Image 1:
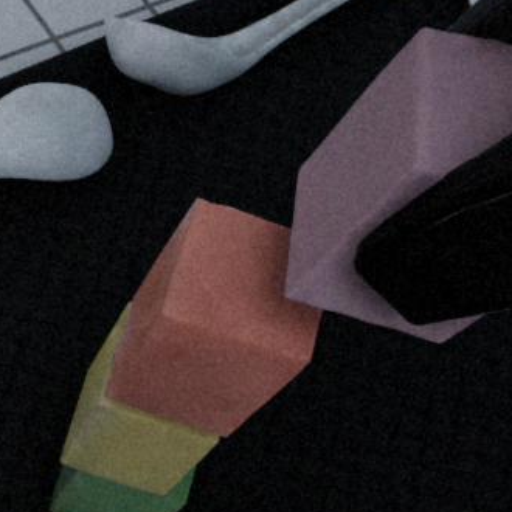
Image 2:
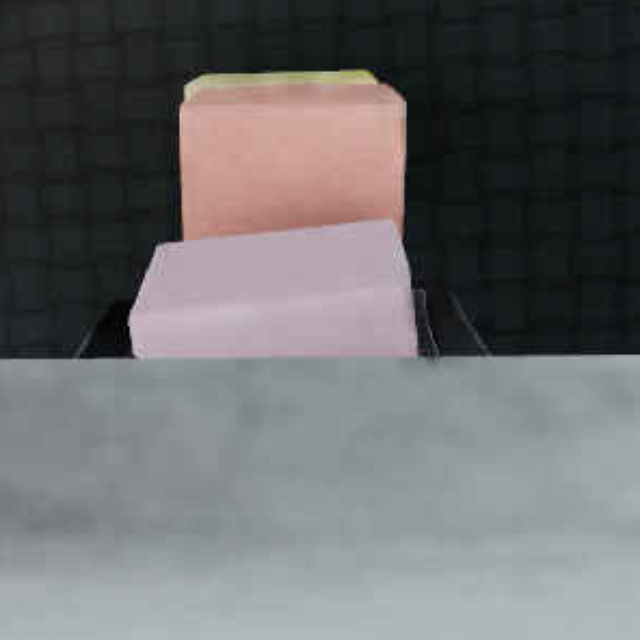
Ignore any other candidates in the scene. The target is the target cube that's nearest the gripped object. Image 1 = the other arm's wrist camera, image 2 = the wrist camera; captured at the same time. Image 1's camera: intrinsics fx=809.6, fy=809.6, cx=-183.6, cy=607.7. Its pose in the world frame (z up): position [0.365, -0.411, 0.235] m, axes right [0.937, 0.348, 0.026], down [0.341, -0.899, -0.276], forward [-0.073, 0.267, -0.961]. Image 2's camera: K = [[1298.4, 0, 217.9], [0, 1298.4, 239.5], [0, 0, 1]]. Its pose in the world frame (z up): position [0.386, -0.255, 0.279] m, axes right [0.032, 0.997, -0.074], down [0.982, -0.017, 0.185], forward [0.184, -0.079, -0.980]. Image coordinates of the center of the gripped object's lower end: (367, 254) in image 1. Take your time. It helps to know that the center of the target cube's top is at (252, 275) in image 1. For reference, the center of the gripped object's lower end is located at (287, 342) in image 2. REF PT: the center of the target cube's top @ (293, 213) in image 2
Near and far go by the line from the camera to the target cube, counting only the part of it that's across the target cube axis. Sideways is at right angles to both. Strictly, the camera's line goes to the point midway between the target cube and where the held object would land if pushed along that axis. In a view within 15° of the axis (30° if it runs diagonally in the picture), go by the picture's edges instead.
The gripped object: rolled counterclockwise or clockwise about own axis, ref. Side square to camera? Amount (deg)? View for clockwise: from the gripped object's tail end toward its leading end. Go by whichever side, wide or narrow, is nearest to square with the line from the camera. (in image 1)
Counterclockwise, 32 deg

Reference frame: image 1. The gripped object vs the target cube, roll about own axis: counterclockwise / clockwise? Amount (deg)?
Counterclockwise, 5 deg

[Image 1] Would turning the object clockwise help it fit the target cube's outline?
Yes.
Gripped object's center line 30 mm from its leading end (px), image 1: (497, 135)
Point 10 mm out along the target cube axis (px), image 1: (277, 243)
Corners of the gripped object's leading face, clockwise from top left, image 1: (297, 168), (448, 213), (441, 346), (281, 298)
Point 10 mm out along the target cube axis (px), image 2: (291, 225)
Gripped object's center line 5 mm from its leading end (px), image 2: (287, 354)
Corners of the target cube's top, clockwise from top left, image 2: (177, 103), (405, 97), (406, 322), (185, 324)
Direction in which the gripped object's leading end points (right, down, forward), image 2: [0.06, -0.25, 0.97]
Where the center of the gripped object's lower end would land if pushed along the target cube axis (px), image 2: (289, 317)
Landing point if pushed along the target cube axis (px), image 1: (322, 300)
